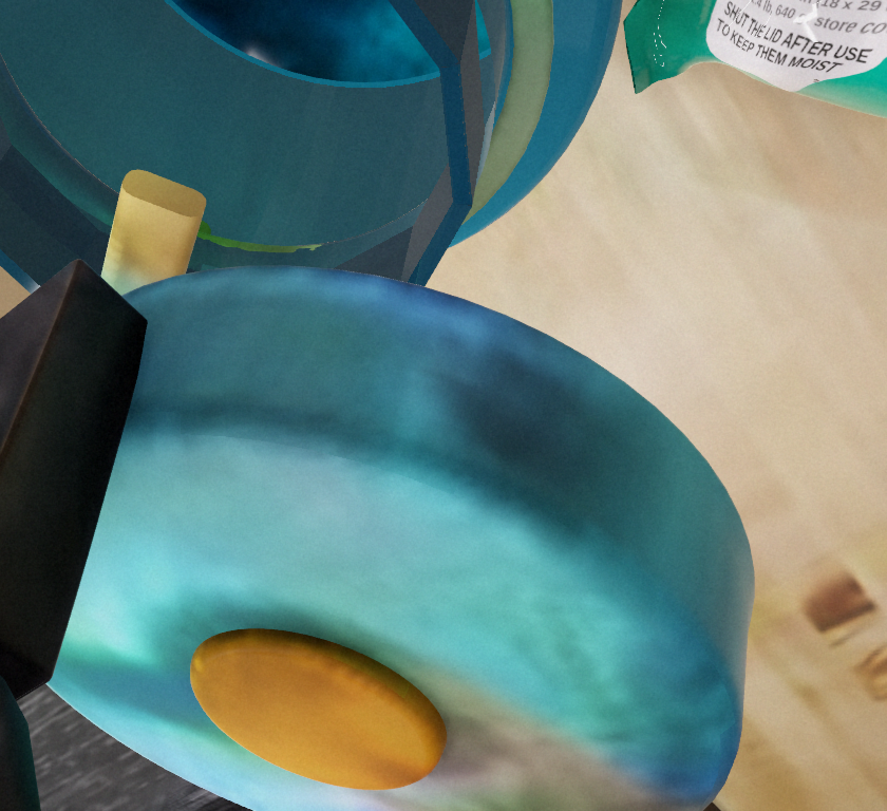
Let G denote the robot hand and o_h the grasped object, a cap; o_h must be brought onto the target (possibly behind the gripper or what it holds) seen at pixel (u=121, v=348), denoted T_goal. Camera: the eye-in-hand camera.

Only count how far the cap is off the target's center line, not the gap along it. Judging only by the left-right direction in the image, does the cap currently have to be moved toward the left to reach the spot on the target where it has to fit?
Yes
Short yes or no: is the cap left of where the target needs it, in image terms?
No
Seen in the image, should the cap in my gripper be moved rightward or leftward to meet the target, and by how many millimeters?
Leftward, 32 mm
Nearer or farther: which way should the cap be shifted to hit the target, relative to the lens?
Farther
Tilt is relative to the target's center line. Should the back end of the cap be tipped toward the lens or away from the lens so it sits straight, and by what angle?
Toward the lens, 5°
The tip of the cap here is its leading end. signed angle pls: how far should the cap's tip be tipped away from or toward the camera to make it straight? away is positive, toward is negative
+5°
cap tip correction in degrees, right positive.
-5
